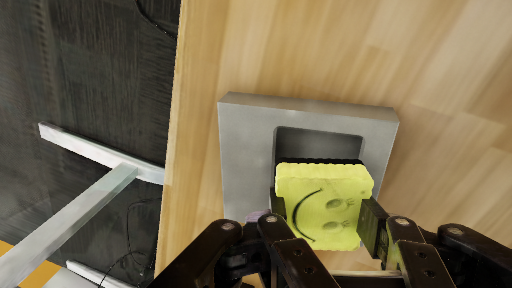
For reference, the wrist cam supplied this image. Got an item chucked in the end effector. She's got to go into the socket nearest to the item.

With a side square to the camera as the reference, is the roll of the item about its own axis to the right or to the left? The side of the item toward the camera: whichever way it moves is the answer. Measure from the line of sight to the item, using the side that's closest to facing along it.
right

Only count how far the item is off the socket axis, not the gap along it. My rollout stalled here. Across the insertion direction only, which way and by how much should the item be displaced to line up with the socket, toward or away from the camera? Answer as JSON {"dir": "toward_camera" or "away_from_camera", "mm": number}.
{"dir": "toward_camera", "mm": 9.6}

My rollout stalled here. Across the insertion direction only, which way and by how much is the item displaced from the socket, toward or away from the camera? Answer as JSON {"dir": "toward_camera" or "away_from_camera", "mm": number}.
{"dir": "away_from_camera", "mm": 9.6}

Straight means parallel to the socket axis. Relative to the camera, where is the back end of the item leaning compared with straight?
Toward the camera

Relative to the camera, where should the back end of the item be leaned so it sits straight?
Away from the camera

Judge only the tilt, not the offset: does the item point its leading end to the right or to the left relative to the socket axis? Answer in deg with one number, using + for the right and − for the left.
-13

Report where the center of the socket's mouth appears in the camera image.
(313, 169)

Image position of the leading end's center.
(314, 194)

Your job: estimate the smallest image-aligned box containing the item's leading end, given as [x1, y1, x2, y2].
[271, 156, 364, 227]

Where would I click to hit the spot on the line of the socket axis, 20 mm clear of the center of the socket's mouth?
(310, 188)

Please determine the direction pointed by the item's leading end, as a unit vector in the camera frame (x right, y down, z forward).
[0.03, -0.43, 0.90]

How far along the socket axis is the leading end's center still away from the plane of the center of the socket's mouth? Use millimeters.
13.1 mm

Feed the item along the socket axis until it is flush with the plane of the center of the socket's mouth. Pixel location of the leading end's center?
(316, 181)

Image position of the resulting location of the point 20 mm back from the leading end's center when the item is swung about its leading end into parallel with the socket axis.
(312, 217)
